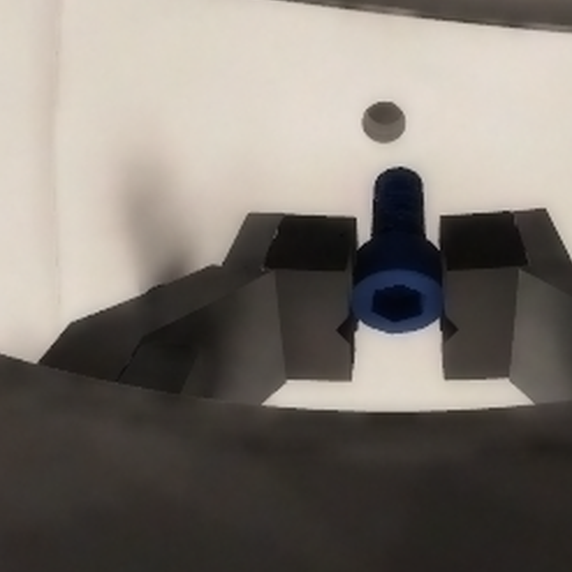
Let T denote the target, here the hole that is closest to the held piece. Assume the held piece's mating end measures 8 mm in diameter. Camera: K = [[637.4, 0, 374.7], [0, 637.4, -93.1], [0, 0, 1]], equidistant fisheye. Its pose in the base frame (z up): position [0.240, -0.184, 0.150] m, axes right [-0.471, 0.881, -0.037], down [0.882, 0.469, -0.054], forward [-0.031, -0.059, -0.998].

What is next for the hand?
Swing the held piece's tail end 12.7° towards the camera, pivoting on its leading end. Shift the held piece 3 mm left and 3 mm towards the camera. Then push it straight in.
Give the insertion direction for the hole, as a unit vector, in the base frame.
[0.00, 0.00, -1.00]
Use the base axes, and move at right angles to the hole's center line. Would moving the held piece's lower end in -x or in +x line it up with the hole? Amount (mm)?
-x, 1 mm
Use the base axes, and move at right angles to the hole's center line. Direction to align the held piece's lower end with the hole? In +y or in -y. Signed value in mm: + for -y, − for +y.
4
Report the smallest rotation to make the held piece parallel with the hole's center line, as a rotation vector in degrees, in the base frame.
[6, -11, 0]
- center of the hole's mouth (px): (384, 122)
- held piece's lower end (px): (398, 184)
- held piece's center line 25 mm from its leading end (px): (398, 287)
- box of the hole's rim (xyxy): [362, 101, 405, 142]
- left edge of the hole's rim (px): (362, 121)
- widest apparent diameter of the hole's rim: 44 px
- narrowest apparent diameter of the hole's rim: 40 px
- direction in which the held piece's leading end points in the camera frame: [0.03, -0.17, 0.99]
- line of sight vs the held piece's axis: 34.6°
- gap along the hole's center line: 29 mm
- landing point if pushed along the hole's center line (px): (398, 134)
